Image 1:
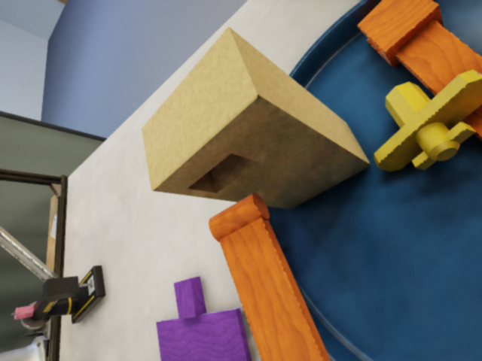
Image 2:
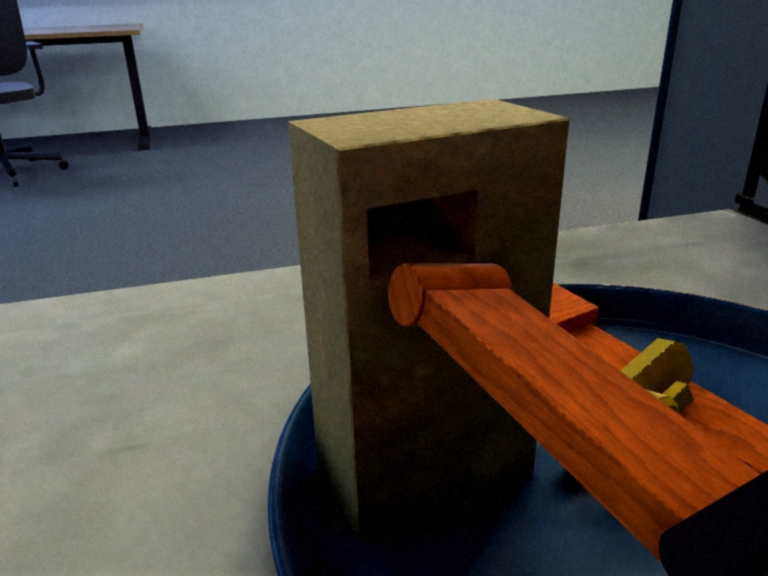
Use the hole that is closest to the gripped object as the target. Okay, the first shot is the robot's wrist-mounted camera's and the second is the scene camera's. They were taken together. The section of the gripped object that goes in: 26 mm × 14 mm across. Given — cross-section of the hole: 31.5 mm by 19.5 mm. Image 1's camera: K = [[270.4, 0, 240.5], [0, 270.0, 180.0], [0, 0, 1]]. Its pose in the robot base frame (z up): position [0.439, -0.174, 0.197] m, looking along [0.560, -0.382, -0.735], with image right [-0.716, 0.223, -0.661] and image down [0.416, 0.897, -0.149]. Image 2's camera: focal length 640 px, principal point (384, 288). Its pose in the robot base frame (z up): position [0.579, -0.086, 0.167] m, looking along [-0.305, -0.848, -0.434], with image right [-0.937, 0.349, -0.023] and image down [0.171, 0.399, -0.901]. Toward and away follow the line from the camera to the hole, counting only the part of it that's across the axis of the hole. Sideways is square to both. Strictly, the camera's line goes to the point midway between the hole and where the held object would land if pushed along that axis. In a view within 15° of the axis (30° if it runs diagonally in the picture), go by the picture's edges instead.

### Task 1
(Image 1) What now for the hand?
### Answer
Tilt the gripped object's rear end 4.8° to the left and 2.3° nearer to the camera, pivoting on its leading end. Turn it 13.1° anticlockwise, as seen from its rear end. Shift the gripped object 7.6 mm nearer to the camera. Then guide it straight in.
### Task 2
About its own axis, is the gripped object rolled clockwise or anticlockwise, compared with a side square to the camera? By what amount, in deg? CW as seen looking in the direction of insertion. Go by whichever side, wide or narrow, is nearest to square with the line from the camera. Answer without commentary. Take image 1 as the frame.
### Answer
Anticlockwise, 24.1°
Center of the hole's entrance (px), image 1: (223, 175)
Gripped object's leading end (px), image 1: (233, 205)
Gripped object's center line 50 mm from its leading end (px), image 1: (276, 312)
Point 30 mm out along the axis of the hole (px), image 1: (240, 234)
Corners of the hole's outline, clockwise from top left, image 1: (187, 188), (231, 153), (259, 162), (216, 193)
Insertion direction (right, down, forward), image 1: [-0.28, -0.86, 0.43]
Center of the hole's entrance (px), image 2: (424, 235)
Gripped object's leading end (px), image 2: (435, 280)
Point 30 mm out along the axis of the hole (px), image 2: (489, 278)
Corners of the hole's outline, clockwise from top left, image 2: (366, 208), (477, 189), (474, 258), (369, 282)
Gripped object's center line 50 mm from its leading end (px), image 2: (578, 401)
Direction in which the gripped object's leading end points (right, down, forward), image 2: [-0.46, -0.45, 0.76]
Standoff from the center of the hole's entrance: 13.5 mm
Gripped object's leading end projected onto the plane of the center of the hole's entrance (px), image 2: (409, 261)
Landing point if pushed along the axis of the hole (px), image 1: (226, 181)
